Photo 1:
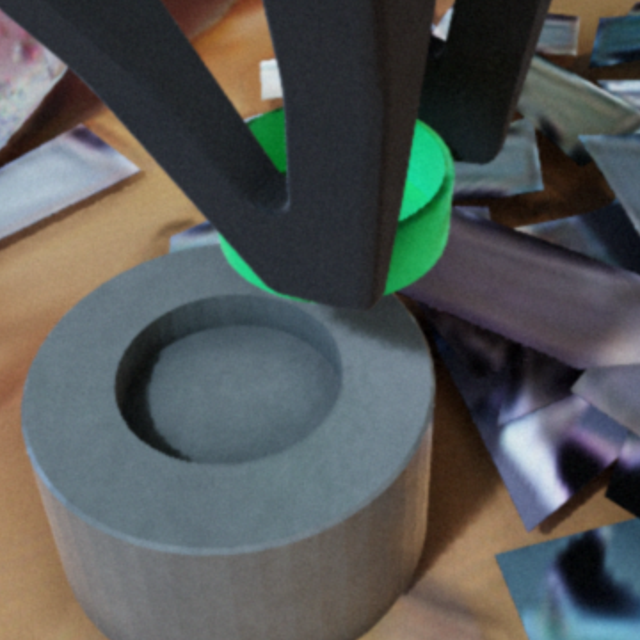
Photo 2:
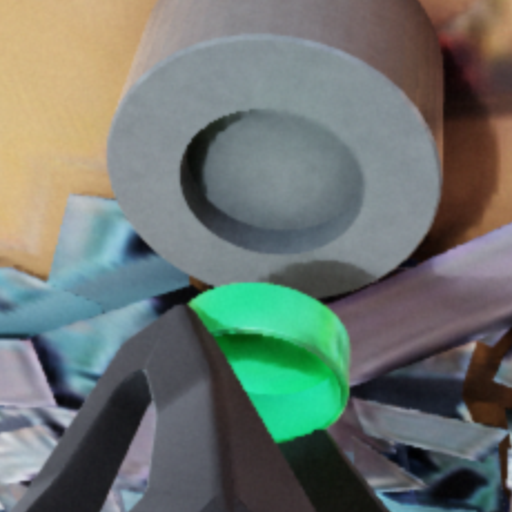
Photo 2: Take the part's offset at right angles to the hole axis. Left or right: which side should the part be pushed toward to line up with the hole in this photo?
left
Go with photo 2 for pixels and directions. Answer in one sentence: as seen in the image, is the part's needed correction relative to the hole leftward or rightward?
Its needed correction is leftward.
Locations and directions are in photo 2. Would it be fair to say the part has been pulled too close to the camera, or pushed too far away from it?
pushed
